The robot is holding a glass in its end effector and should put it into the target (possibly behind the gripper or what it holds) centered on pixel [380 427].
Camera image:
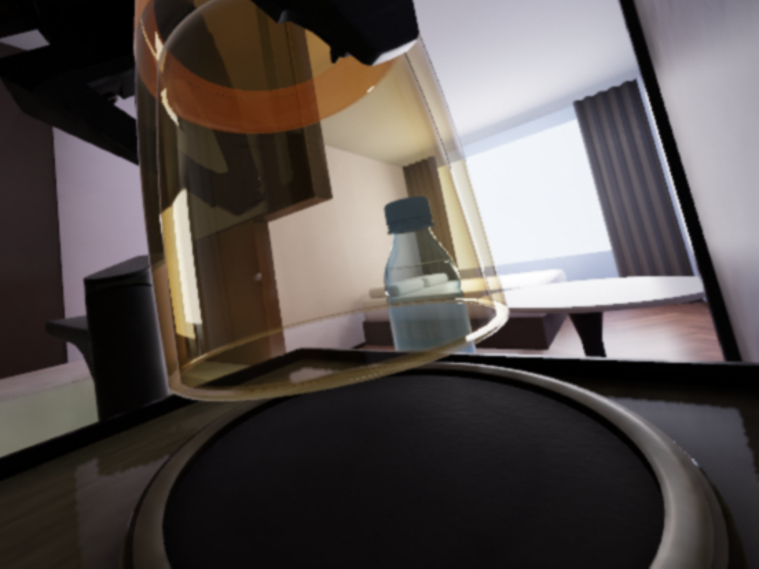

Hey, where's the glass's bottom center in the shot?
(336,336)
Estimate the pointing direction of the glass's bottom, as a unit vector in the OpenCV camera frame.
[0.21, 0.97, -0.12]
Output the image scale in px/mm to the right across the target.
4.8
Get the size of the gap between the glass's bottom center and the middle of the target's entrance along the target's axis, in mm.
18.6 mm
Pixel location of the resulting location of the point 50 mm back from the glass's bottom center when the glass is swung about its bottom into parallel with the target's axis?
(304,132)
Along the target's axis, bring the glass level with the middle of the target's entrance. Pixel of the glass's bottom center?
(350,420)
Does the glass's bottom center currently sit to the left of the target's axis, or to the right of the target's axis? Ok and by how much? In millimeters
left, 6.2 mm
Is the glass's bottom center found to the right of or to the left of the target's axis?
left
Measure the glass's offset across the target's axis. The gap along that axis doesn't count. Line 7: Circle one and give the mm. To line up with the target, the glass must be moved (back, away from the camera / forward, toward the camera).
Forward, toward the camera, 5.0 mm
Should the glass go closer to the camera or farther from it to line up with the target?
Closer
